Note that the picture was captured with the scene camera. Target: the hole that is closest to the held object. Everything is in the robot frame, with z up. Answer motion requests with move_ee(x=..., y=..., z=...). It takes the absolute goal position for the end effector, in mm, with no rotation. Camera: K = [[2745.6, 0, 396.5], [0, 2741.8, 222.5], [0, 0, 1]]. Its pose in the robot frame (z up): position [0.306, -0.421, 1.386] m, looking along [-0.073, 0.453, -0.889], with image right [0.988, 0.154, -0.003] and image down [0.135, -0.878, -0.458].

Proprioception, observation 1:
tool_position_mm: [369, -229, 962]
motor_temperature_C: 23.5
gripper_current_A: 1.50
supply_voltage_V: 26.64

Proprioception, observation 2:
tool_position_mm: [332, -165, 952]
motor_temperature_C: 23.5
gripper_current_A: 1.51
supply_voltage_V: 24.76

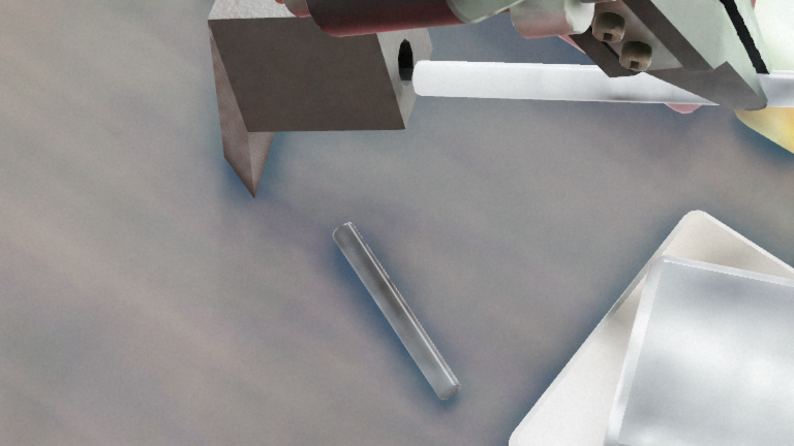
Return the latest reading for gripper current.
1.51 A
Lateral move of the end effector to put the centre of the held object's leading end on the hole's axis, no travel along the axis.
move_ee(x=333, y=-160, z=950)
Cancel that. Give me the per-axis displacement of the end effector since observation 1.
[-37, 64, -10]
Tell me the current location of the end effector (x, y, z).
[332, -165, 952]
